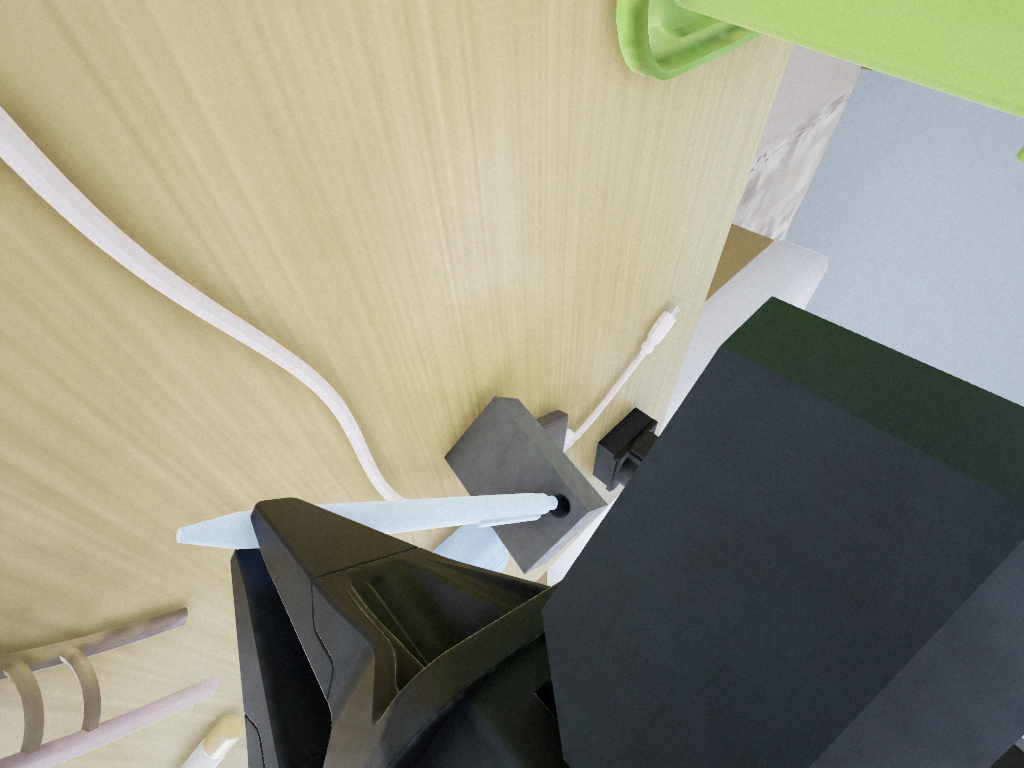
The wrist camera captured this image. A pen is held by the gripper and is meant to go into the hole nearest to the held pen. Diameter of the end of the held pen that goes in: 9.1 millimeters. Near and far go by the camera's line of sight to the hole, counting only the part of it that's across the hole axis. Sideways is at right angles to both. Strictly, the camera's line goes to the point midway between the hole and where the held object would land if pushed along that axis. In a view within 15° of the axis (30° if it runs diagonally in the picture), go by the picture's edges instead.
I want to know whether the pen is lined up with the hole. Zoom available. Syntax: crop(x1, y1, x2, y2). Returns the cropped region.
crop(500, 450, 600, 550)
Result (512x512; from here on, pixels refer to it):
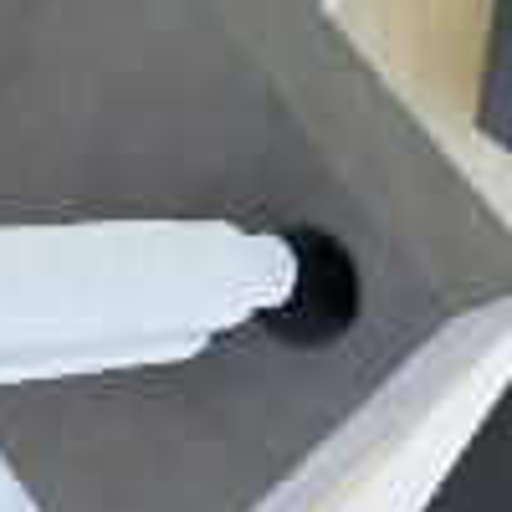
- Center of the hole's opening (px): (302, 286)
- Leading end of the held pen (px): (266, 270)
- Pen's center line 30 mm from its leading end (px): (65, 287)
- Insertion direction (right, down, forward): [0.54, 0.08, 0.84]
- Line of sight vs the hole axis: 28°
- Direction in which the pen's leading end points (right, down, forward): [0.61, 0.15, 0.78]
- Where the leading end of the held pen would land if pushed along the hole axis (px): (273, 268)

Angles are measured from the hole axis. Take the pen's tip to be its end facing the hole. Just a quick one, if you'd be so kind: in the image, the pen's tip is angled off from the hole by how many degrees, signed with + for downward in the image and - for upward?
+6°

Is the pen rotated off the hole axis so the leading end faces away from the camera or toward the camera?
Toward

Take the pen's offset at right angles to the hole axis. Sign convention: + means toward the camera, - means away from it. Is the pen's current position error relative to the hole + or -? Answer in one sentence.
The error is -.
